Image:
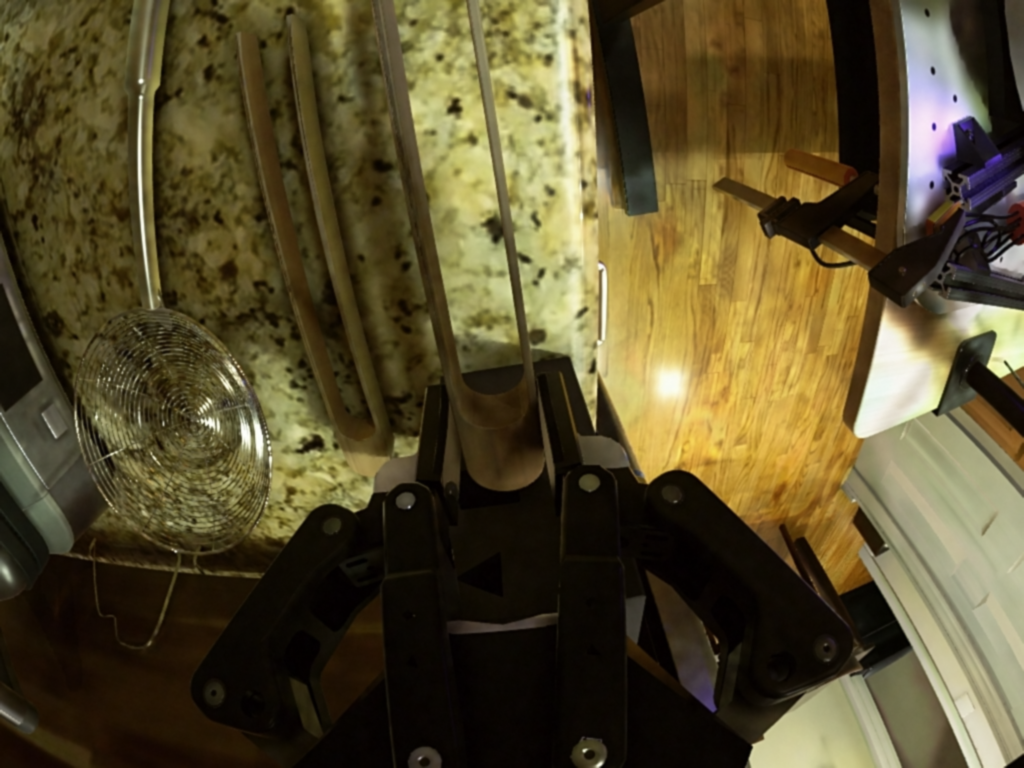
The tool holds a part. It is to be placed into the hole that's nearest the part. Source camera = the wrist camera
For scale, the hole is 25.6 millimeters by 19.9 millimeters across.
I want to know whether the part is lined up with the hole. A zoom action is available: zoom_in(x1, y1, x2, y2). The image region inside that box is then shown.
zoom_in(350, 230, 650, 530)
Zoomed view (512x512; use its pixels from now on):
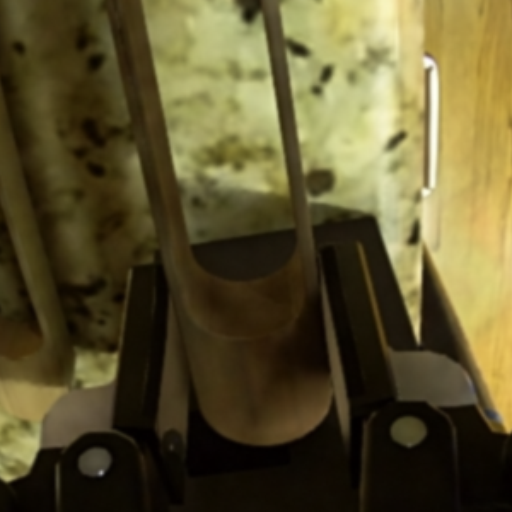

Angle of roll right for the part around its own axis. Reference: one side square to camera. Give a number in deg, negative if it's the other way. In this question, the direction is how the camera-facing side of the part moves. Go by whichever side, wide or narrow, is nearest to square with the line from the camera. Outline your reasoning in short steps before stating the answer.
Across its leading end, its midline runs from (242, 417) to (301, 409)
Square to the camera, that would run from (243, 419) to (300, 408)
So it's rolled about 5° left
So: -5

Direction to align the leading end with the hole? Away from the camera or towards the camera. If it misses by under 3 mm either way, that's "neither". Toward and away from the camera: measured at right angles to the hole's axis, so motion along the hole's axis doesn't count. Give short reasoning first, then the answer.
Leading end at (271, 413), hole at (226, 437)
Gap along the axis ≈ 7.7 mm
Pushed straight in, it lands at (277, 439)
Its miss has a component of 13.2 px towards the camera
Scale that way ≈ 3.4 px/mm
Offset = 13.2 / 3.4 = 3.9 mm
So: Away

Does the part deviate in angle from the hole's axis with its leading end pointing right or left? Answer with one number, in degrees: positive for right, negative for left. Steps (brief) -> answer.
Leading end at (271, 413)
50 mm back along its center line: (230, 192)
If it were straight, that would be at (227, 197)
The difference has a component of 4.1 px right
At about 6.07 px/mm, that's 4.1 / 6.07 = 0.7 mm
Its rear end leans asin(0.7 / 50) = 1° that way, so its leading end points left
So: -1

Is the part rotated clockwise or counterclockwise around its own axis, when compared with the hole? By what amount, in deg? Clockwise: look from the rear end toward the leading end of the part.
1 degree clockwise

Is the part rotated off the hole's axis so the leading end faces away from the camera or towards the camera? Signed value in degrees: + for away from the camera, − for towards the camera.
-1

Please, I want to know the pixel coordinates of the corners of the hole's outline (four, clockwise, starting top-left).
(169, 413), (283, 397), (290, 464), (165, 480)

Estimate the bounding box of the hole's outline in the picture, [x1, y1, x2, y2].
[165, 397, 290, 480]

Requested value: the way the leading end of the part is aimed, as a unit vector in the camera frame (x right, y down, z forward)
[0.13, 0.84, 0.53]

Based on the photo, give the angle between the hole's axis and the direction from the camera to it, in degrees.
45

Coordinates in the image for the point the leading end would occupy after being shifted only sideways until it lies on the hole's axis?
(219, 412)
